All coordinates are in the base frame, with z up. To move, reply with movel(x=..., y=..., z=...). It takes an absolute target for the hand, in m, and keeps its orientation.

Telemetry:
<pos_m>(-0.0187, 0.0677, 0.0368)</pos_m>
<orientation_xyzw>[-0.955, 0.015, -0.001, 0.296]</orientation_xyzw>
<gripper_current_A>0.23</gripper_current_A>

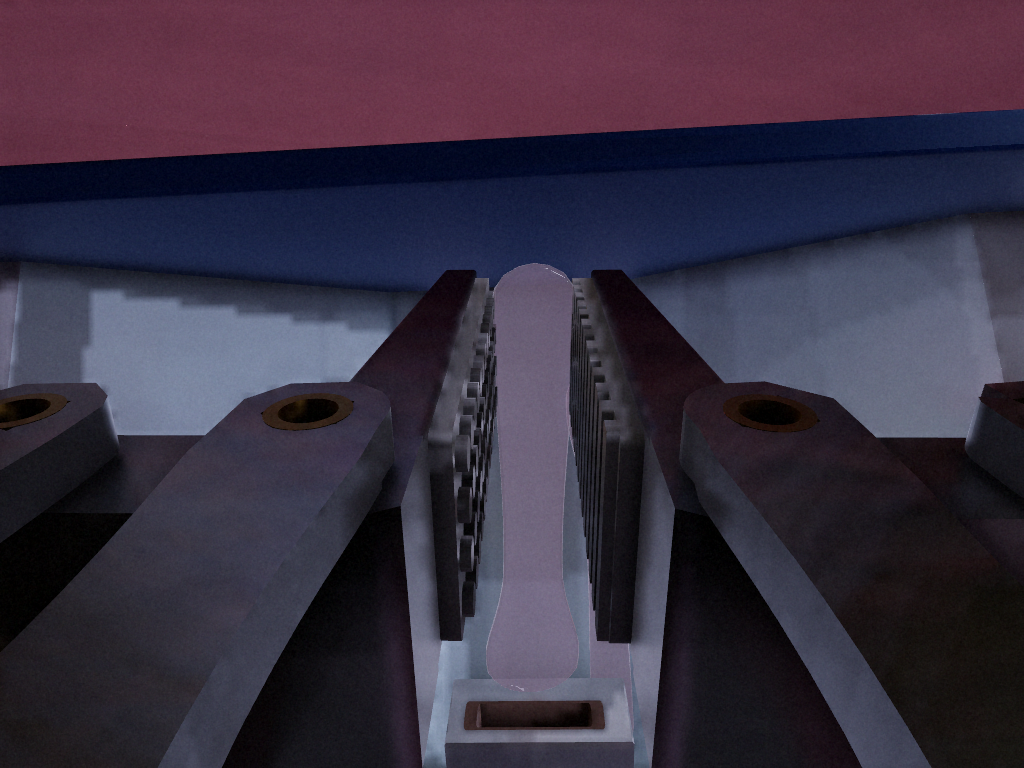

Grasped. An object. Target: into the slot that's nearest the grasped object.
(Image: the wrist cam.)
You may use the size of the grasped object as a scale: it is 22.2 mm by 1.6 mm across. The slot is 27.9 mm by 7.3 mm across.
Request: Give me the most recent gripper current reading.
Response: 0.23 A
